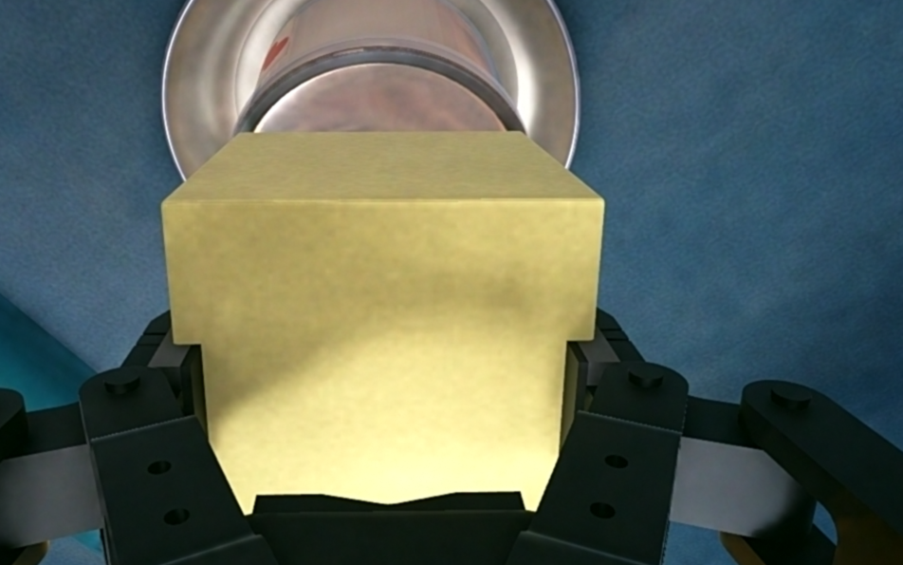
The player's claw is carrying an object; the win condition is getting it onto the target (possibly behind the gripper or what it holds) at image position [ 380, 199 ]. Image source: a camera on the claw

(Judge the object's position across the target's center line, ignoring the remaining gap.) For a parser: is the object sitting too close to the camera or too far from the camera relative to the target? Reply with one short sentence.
It is too far from the camera.

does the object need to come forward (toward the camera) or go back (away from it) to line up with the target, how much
forward, 11 mm

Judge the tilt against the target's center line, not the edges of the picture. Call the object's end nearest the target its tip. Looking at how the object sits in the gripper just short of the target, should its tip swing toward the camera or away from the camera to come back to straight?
Its tip should swing 18° toward the camera.

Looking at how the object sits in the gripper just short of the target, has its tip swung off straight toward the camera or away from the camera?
Its tip has swung 18° away from the camera.
